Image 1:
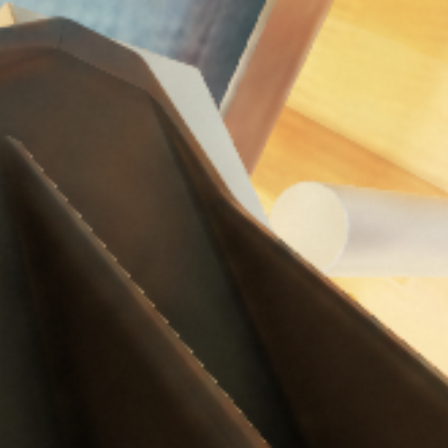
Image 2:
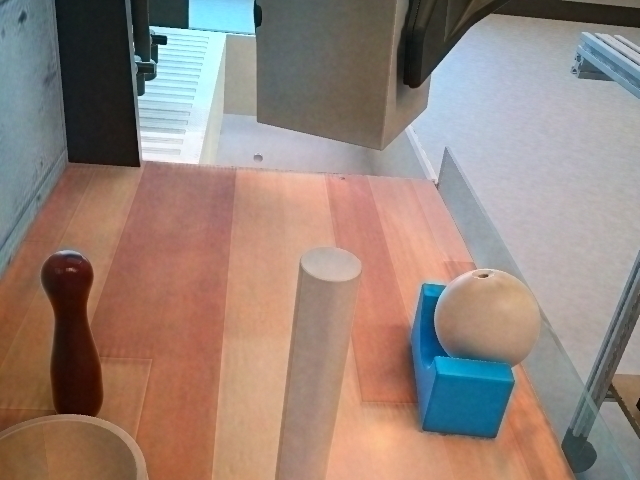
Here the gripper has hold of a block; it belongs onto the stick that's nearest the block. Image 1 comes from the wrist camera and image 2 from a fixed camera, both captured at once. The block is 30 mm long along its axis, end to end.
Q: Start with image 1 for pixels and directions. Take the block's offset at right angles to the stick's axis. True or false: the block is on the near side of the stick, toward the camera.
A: True
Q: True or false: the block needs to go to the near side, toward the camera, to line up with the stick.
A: False
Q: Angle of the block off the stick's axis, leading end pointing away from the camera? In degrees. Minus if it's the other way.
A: 1
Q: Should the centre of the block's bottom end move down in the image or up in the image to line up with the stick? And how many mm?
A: Up, 0.3 mm
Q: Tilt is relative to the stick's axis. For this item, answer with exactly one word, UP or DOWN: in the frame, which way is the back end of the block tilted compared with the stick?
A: UP
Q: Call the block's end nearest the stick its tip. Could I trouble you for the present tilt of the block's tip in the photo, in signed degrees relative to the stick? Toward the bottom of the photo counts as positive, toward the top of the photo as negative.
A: +3°
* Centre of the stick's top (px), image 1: (305, 228)
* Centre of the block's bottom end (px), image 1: (159, 221)
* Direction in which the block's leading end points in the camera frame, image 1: [0.73, 0.10, 0.67]
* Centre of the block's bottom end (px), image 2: (344, 115)
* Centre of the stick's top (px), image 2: (331, 262)
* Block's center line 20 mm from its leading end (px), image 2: (351, 21)
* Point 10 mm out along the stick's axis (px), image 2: (336, 225)
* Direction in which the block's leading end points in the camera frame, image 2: [-0.04, 0.85, 0.52]
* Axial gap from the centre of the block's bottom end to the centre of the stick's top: 35.8 mm
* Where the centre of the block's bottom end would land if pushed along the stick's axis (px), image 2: (326, 255)
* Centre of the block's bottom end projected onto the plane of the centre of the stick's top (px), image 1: (321, 231)
